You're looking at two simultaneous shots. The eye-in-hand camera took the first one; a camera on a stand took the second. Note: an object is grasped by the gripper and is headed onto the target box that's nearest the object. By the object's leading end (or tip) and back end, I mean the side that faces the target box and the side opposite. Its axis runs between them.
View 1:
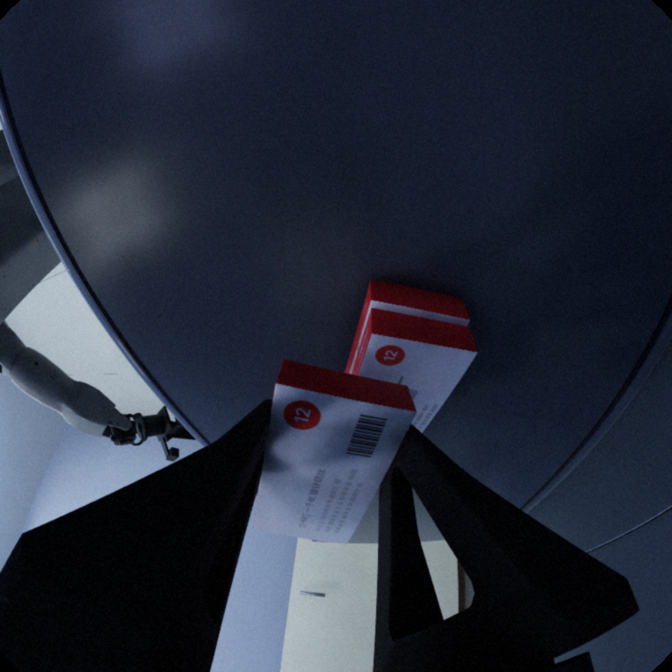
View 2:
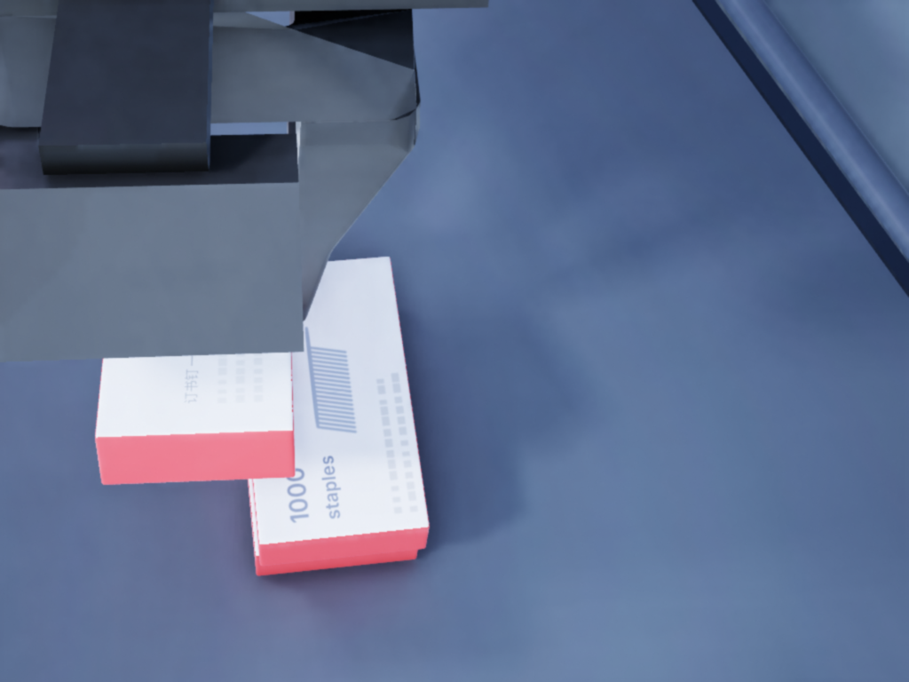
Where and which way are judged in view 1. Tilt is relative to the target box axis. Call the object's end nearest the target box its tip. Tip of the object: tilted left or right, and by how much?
Left by 5°
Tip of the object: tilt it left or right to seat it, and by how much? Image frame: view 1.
Right by 5°
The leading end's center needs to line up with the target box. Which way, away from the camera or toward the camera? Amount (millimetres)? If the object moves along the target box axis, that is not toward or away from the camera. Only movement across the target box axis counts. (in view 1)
3.2 mm away
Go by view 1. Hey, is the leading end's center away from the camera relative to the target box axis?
No
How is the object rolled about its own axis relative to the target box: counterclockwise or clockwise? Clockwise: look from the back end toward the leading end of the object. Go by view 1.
Clockwise
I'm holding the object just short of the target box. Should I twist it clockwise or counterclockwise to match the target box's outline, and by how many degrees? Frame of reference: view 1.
Counterclockwise, 4 degrees.
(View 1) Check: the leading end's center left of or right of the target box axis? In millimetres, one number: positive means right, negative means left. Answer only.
-26.0
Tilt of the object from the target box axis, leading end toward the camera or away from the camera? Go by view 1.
Away
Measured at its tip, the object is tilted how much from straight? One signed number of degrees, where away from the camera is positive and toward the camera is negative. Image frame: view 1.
+20°
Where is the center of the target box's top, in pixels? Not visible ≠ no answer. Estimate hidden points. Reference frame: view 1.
(396,405)
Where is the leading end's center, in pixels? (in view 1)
(321,457)
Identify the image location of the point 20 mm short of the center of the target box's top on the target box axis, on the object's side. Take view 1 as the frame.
(398,452)
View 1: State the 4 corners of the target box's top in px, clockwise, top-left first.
(370,333), (480,352), (411,448), (335,439)
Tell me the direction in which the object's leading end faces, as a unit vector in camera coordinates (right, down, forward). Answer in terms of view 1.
[0.00, -0.39, 0.92]
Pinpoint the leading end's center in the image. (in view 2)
(202,361)
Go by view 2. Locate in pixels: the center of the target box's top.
(327,392)
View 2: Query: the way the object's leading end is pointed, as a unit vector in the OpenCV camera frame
[-0.04, 0.75, 0.66]
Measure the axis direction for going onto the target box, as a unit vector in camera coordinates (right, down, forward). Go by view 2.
[-0.08, 0.47, 0.88]
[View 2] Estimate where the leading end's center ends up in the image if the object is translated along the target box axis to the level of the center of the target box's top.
(208,412)
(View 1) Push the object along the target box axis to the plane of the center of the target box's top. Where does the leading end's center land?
(327,398)
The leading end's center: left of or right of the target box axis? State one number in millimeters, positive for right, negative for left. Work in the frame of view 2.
-25.9
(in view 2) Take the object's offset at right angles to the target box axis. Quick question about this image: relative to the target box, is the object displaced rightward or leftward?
It's displaced leftward.
